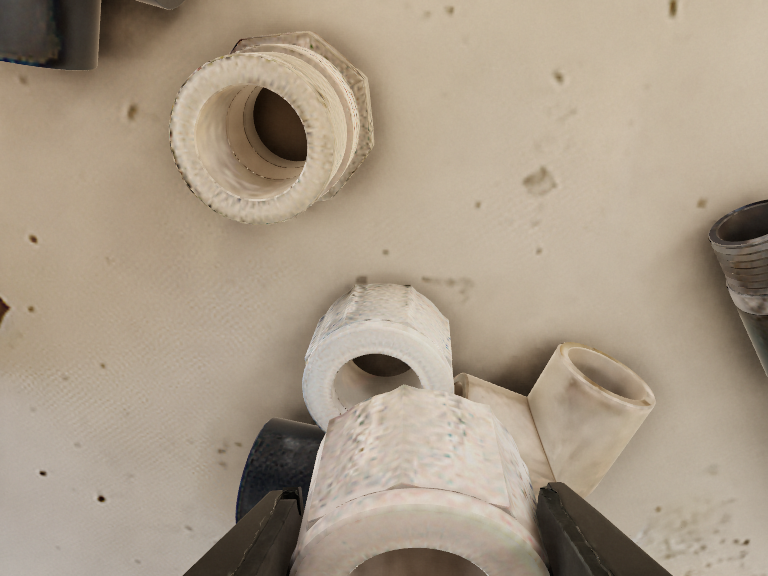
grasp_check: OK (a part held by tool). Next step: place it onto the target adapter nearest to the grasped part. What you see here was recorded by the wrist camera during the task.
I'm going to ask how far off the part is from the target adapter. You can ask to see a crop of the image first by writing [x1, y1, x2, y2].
[200, 136, 640, 576]
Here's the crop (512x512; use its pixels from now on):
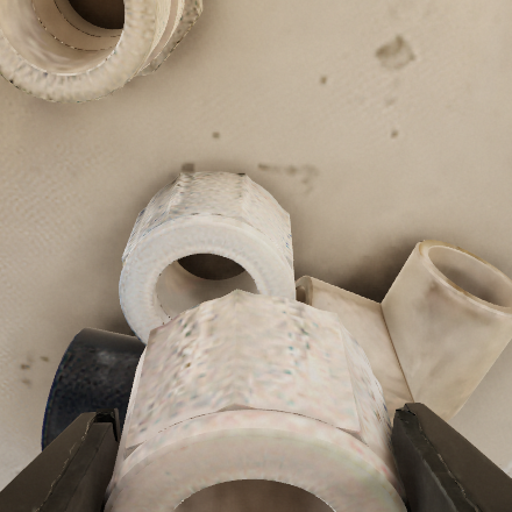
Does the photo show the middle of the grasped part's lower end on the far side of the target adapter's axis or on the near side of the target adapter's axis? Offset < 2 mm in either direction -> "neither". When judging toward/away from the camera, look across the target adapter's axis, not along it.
Near side
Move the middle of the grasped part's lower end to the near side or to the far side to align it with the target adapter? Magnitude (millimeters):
7.3 mm to the far side
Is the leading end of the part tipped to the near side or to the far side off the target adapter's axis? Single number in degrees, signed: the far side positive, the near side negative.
-1
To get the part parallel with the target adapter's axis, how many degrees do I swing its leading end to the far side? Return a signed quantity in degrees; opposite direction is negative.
1
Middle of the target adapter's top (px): (206, 300)
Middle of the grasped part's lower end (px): (253, 393)
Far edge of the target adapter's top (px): (201, 372)
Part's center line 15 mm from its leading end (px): (254, 469)
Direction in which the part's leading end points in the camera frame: [0.05, -0.41, 0.91]
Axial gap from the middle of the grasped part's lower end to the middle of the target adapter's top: 35.9 mm
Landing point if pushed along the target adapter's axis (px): (255, 274)
